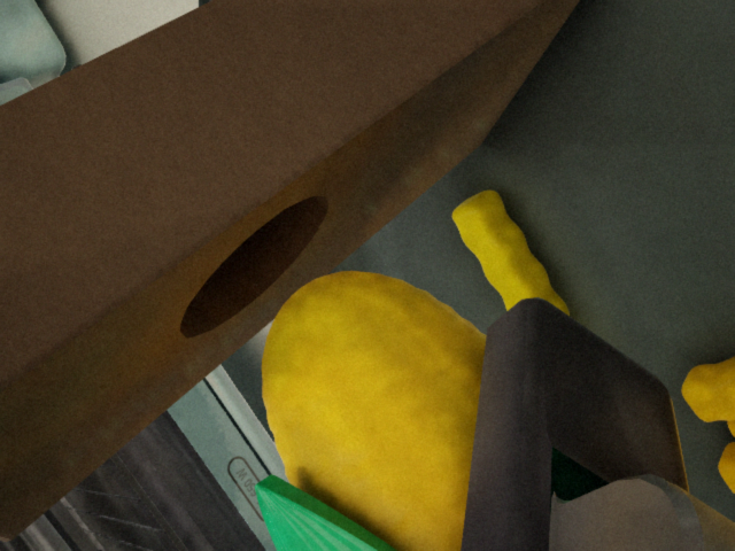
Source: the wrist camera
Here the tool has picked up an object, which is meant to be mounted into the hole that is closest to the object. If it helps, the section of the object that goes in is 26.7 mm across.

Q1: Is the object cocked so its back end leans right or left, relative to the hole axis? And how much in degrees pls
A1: 8° left
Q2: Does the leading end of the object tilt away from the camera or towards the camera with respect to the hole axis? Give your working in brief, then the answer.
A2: If it were straight, the object would be seen about 80° from end-on
It's seen about 70° from end-on
Its back end leans 80 - 70 = 10° towards the camera, so its leading end points away from the camera
So: away
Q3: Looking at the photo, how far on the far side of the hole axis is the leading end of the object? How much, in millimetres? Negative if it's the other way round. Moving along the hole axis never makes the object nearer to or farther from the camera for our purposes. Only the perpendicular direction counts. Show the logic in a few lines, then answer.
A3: Leading end at [303, 291], hole at [258, 267]
Gap along the axis ≈ 6.4 mm
Pushed straight in, it lands at [272, 260]
Its miss has a component of 4.9 px away from the camera
Scale that way ≈ 1.74 px/mm
Offset = 4.9 / 1.74 = 2.8 mm
So: 2.8
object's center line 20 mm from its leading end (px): [386, 405]
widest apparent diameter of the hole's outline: 198 px
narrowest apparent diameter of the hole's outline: 50 px
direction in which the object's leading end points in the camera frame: [-0.59, -0.75, 0.30]
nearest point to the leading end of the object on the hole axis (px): [289, 300]
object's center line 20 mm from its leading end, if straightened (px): [402, 392]
